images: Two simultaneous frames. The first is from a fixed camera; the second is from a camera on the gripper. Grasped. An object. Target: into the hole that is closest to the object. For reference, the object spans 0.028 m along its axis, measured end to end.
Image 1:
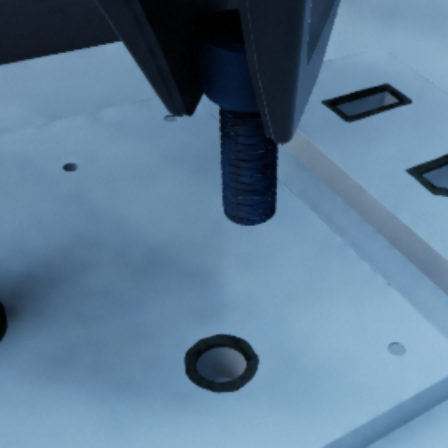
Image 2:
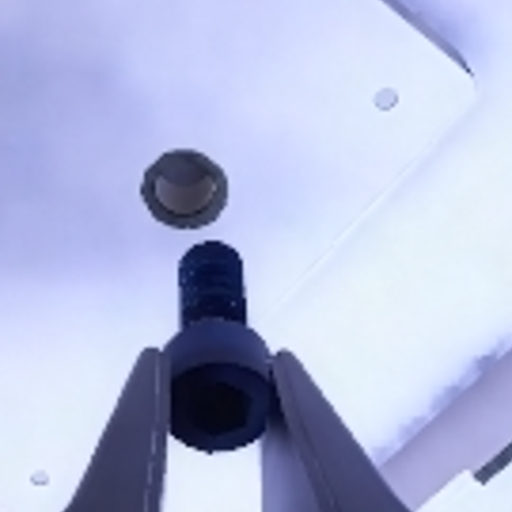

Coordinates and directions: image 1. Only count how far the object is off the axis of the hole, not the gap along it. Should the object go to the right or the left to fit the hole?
It should go to the left.
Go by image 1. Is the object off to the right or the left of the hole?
It's off to the right.
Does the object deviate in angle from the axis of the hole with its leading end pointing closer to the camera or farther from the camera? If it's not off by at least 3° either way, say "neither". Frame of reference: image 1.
neither
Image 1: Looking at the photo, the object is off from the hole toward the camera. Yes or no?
No
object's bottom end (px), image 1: (249, 208)
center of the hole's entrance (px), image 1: (221, 362)
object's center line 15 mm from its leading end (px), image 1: (249, 122)
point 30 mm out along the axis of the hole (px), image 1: (216, 231)
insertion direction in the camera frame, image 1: [-0.11, 0.69, 0.72]
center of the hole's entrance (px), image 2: (185, 190)
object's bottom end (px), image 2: (210, 265)
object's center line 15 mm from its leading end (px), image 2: (214, 336)
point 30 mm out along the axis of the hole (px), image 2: (188, 301)
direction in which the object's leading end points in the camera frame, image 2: [-0.05, -0.59, 0.81]
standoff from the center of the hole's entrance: 30.9 mm
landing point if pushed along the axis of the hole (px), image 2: (204, 154)
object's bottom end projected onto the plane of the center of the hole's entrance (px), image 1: (248, 343)
